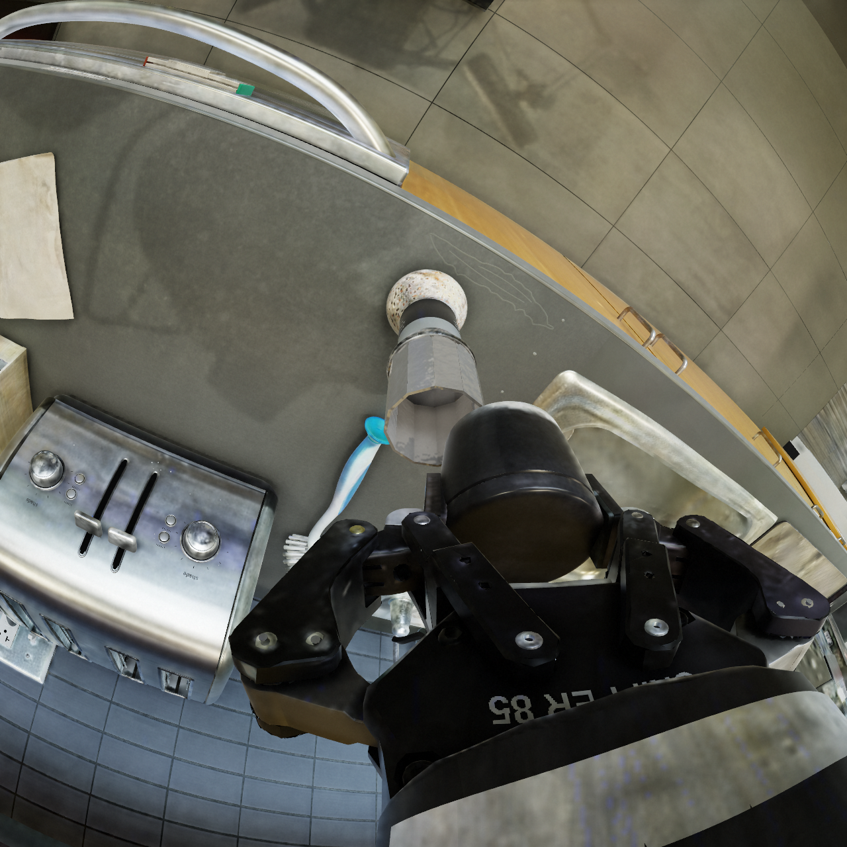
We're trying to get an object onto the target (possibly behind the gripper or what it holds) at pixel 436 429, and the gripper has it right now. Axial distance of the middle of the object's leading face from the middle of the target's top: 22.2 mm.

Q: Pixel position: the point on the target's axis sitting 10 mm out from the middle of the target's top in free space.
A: [437, 443]

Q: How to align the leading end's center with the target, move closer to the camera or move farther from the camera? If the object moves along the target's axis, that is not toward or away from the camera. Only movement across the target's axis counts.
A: farther

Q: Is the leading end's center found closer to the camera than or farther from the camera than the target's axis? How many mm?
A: closer, 2.8 mm

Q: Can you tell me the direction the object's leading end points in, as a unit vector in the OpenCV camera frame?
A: [0.03, -0.62, 0.79]

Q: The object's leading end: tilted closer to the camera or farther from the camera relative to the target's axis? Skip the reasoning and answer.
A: farther

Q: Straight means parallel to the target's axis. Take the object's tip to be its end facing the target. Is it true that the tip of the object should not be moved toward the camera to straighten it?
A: No

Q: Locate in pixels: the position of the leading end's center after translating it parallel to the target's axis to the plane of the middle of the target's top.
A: [496, 415]

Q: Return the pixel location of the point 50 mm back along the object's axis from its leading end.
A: [518, 545]

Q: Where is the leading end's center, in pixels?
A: [503, 448]

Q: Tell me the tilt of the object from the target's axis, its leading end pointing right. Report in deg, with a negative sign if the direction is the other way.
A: 3

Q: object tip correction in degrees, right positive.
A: -3
